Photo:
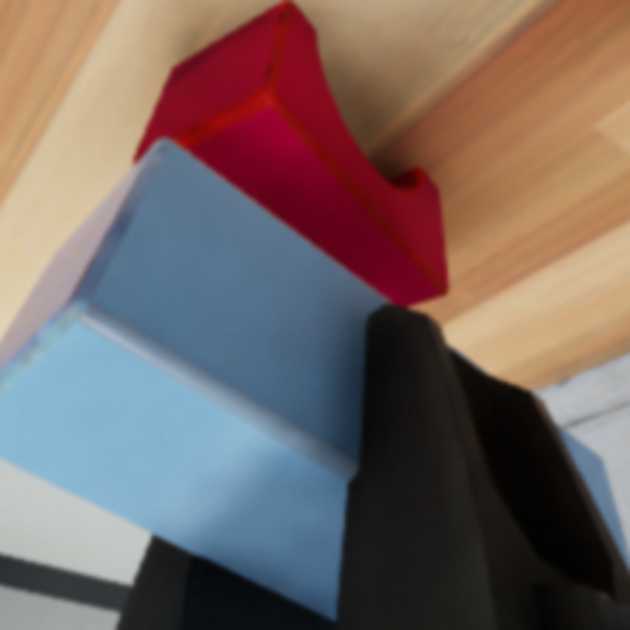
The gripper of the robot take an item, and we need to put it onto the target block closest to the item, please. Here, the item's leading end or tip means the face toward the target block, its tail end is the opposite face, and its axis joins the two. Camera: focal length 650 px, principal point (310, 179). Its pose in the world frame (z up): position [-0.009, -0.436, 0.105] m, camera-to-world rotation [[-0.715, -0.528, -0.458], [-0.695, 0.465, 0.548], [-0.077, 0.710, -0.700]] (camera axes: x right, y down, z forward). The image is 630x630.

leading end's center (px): (349, 361)
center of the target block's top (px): (302, 238)
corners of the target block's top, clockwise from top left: (124, 168), (270, 91), (453, 297), (323, 336)
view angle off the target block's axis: 51 degrees
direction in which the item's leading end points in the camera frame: [0.10, -0.58, 0.81]
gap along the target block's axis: 24.4 mm
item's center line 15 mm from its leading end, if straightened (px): (345, 460)
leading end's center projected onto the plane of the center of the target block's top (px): (353, 239)
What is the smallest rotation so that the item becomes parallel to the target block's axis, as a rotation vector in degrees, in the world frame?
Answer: [-6, -8, 0]
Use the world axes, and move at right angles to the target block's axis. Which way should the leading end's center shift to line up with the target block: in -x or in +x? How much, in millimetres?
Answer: 6.3 mm +x
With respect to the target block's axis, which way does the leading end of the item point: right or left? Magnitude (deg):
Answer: 1 degree right
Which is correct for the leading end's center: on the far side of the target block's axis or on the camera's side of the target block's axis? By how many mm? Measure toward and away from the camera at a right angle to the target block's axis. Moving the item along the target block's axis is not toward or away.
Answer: 0.8 mm to the camera's side
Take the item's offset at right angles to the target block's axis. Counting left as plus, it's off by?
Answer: -9.3 mm
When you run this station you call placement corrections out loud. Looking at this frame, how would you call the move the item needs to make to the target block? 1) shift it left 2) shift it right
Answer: 1
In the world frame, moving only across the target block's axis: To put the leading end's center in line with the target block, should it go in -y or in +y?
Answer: +y
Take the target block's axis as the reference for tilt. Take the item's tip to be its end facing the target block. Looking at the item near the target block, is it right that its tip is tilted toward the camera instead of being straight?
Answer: No
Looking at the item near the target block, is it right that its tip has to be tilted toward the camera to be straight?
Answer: Yes
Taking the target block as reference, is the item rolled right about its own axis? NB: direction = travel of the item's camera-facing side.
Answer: no
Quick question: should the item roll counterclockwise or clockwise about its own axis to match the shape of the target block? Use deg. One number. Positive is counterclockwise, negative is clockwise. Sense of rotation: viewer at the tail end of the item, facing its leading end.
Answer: -14
